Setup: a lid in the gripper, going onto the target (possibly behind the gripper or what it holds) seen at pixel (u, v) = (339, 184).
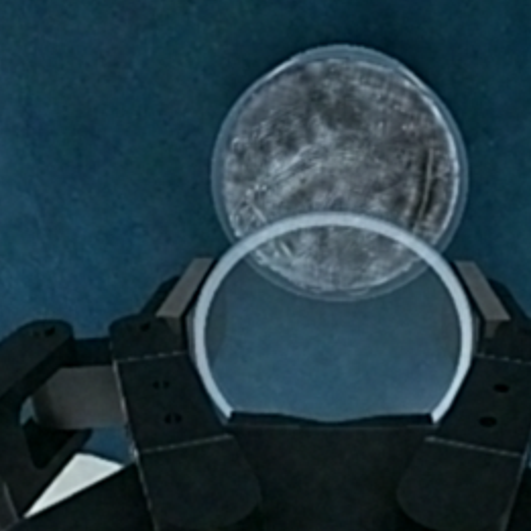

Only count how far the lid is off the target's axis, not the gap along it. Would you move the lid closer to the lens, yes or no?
Yes
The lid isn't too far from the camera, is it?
Yes, it is.
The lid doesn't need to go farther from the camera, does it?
No, it doesn't.
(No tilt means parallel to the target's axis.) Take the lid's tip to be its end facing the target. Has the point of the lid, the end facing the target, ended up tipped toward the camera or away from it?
Away from it
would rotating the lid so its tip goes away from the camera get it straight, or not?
no
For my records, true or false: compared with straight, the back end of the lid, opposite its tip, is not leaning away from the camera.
True
